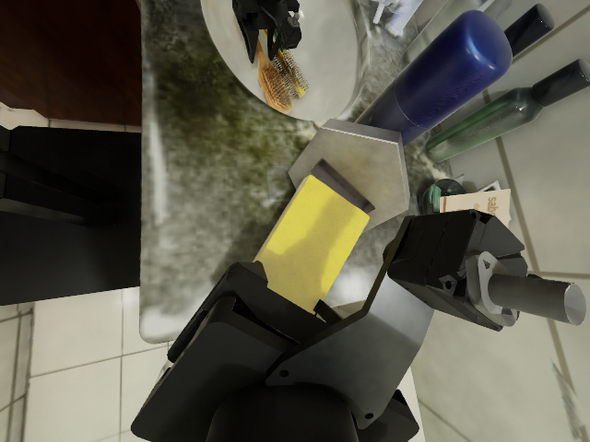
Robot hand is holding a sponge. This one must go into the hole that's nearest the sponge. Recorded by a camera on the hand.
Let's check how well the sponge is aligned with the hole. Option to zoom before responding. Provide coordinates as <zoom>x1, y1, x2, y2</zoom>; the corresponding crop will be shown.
<zoom>230, 80, 470, 320</zoom>
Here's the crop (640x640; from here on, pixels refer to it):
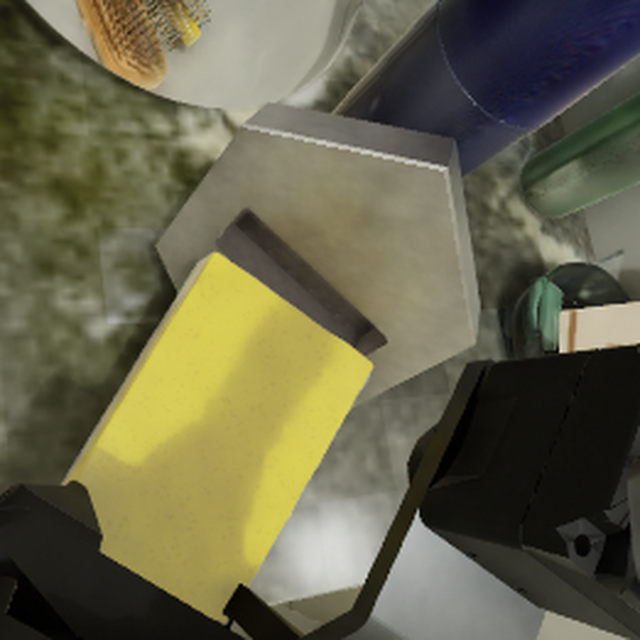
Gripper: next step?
Tilt the sponge's back end 35° towards the camera, pivoting on its leading end. Shift the sponge 0.5 mm right. Then guide it straight in.
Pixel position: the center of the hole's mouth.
[300, 291]
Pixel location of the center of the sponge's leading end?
[287, 310]
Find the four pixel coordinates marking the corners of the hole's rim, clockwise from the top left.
[245, 205], [391, 340], [348, 366], [212, 243]
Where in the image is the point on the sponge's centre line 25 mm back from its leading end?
[252, 370]
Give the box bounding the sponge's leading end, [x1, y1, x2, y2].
[199, 246, 379, 363]
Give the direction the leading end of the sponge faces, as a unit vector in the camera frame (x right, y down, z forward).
[0.52, -0.85, 0.09]
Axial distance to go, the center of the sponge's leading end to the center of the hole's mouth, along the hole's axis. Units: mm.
13.4 mm
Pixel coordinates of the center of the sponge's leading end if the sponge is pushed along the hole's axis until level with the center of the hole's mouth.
[298, 290]
